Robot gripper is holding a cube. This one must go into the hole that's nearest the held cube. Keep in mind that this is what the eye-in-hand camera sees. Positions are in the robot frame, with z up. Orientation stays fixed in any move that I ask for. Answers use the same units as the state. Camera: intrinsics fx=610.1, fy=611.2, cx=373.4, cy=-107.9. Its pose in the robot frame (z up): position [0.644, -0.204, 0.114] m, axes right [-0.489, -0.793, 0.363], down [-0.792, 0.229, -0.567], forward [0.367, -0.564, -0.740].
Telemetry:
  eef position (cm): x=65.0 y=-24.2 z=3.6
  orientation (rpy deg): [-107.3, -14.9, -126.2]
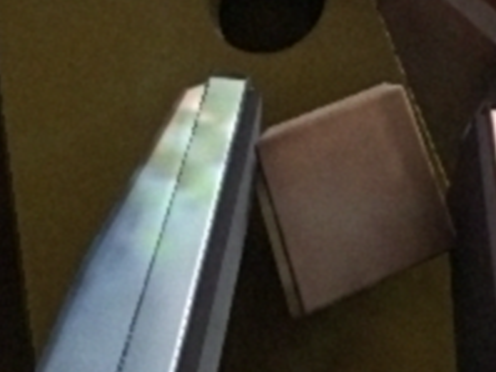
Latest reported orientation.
[-107.3, -14.9, -126.2]
